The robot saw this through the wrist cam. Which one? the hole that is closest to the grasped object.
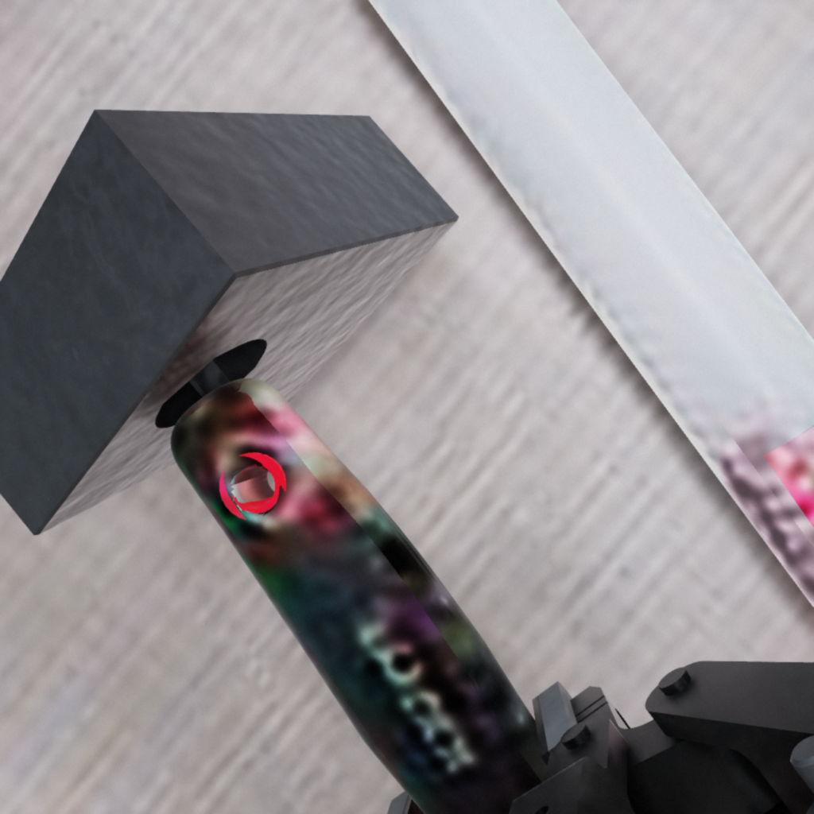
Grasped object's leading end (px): [203, 401]
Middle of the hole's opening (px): [212, 384]
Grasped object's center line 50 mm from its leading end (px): [357, 585]
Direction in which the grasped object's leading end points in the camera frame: [-0.64, -0.77, 0.02]
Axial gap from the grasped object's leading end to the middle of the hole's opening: 2 mm
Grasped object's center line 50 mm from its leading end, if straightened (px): [358, 585]
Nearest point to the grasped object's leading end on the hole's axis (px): [218, 390]
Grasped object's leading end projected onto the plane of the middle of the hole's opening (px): [198, 395]
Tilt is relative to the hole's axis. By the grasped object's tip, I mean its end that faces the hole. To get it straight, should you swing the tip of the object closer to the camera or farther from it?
farther
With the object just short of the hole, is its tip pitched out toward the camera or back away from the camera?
Out toward the camera
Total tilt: 3 deg
